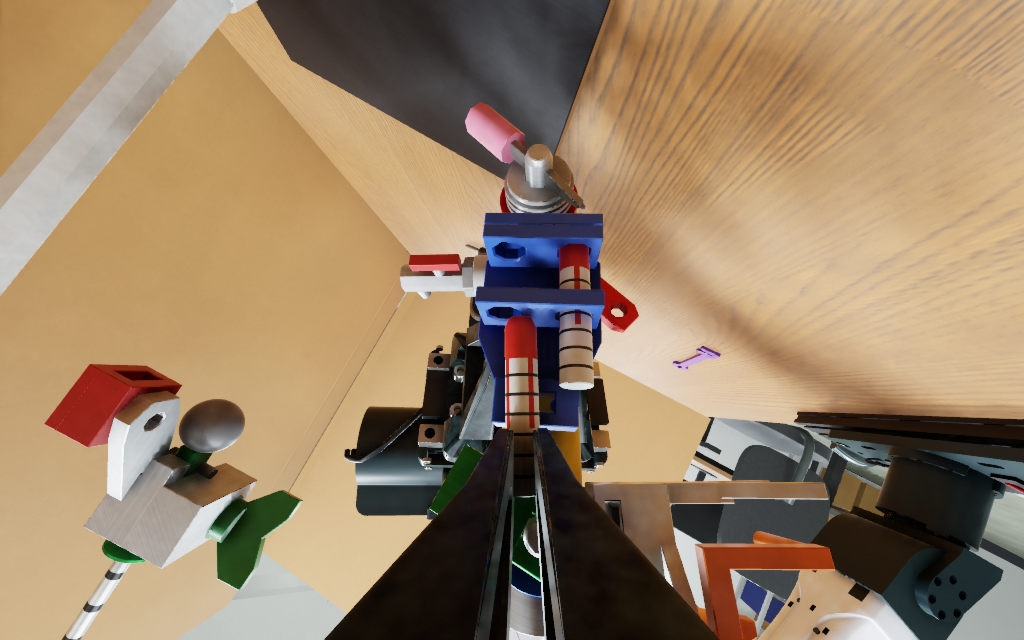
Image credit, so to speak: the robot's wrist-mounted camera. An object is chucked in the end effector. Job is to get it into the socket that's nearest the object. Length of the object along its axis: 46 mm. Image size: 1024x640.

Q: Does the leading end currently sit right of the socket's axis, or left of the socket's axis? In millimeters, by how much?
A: right, 4.5 mm

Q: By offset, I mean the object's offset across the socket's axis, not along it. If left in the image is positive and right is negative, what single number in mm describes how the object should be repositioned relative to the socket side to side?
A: +4.5 mm

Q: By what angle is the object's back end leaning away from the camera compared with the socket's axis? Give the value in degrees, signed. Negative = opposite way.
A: 6

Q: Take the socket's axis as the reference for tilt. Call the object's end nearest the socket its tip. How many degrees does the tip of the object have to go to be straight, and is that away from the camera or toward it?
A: 6°, away from the camera

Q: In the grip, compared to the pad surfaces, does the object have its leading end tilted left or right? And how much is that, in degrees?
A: 0 degrees
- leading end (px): [520, 318]
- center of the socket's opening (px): [504, 314]
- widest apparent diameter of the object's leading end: 27 px
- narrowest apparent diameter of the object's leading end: 7 px
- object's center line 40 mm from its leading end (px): [523, 468]
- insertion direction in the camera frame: [0.06, -0.93, 0.37]
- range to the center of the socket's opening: 10.9 cm
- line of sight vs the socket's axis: 68 degrees
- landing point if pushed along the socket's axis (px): [520, 312]
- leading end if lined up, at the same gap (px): [504, 320]
